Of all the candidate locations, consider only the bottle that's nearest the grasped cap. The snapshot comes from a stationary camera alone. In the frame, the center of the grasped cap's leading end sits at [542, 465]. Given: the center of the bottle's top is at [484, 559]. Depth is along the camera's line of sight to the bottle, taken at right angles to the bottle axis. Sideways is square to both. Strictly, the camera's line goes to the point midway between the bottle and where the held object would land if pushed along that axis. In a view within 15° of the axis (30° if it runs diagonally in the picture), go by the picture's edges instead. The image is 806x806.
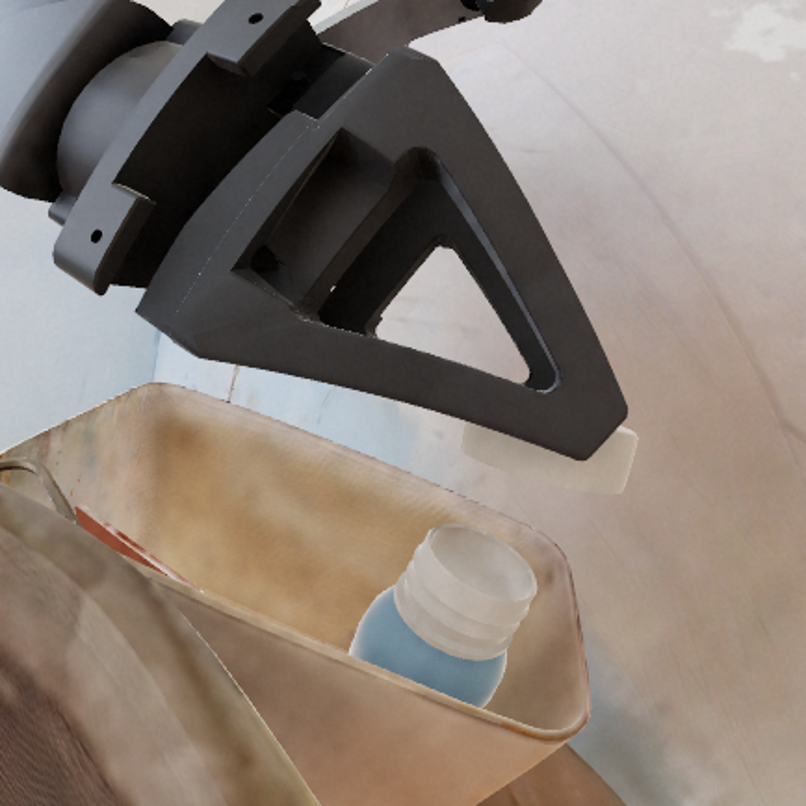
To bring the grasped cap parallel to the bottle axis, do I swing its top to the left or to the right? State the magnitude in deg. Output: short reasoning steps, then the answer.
Lower end at [542, 465]
10 mm back along its center line: [551, 425]
If it were straight, that would be at [561, 430]
The difference has a component of 11.0 px to the left
At about 4.28 px/mm, that's 11.0 / 4.28 = 2.6 mm
Its top leans asin(2.6 / 10) = 15° that way, so its lower end points to the right
So: 15 degrees right

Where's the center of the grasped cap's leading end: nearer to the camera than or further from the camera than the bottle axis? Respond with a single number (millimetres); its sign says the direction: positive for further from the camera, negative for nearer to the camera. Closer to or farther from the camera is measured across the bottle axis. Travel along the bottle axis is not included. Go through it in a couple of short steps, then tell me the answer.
Lower end at [542, 465], bottle at [484, 559]
Gap along the axis ≈ 33.3 mm
Pushed straight on, it lands at [483, 570]
Its miss has a component of 9.9 px nearer to the camera
Scale that way ≈ 1.74 px/mm
Offset = 9.9 / 1.74 = 5.7 mm
So: -5.7

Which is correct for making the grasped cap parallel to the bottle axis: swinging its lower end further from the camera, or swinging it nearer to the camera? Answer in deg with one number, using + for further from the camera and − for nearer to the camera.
6

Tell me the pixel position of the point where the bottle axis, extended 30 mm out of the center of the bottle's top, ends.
[534, 468]

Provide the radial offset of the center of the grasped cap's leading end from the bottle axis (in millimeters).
5.8
